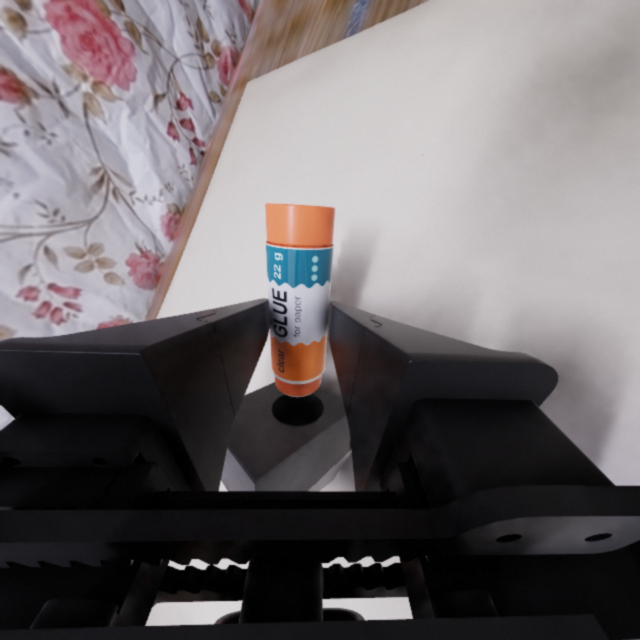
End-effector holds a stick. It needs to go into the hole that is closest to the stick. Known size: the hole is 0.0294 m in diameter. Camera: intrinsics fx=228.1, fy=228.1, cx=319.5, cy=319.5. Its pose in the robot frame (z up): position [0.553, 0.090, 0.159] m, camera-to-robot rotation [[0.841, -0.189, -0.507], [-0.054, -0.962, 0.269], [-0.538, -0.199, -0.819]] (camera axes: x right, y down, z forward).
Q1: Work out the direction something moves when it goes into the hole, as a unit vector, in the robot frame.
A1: [-0.37, -0.84, -0.40]
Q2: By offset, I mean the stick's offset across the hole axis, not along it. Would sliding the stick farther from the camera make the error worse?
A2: Yes
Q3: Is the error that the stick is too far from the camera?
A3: Yes
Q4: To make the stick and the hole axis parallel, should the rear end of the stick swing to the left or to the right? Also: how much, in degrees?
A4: 0°
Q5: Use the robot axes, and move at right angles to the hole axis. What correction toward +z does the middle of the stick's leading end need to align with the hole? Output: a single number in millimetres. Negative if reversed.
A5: 1
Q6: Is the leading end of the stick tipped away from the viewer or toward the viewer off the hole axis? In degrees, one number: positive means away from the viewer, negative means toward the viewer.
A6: 8
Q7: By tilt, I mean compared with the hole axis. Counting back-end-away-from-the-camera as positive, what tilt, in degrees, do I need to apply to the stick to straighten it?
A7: 8 degrees
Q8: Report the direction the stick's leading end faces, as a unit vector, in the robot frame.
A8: [-0.43, -0.75, -0.50]
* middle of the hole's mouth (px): [298, 406]
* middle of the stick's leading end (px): [298, 383]
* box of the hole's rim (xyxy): [271, 391, 323, 425]
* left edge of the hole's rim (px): [271, 407]
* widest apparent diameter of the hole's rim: 52 px
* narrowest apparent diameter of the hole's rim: 34 px
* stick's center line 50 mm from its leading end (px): [299, 299]
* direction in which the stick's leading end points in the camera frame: [-0.05, 0.90, 0.43]
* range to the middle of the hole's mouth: 14.0 cm
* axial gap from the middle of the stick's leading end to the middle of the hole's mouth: 14 mm
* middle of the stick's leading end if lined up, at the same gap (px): [298, 385]
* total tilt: 8°
